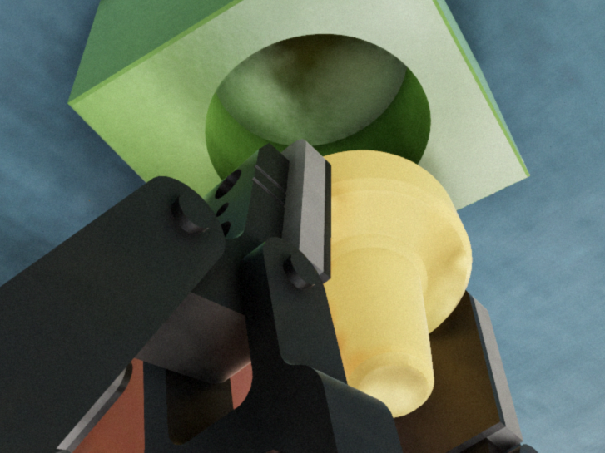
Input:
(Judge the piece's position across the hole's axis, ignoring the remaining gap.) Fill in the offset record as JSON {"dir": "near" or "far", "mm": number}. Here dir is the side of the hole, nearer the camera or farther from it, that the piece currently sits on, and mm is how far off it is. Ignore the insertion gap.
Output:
{"dir": "far", "mm": 22}

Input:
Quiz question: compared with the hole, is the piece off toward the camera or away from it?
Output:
Away from it

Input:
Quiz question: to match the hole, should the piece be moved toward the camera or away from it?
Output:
Toward it

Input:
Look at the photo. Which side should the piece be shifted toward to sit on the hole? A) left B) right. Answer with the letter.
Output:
A

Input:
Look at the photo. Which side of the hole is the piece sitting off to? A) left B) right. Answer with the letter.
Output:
B

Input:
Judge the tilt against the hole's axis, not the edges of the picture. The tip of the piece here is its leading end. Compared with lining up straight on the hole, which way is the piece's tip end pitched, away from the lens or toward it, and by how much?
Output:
Away from the lens, 10°

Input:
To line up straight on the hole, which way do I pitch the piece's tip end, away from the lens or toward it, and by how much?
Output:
Toward the lens, 10°

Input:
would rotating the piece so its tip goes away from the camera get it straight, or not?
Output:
no
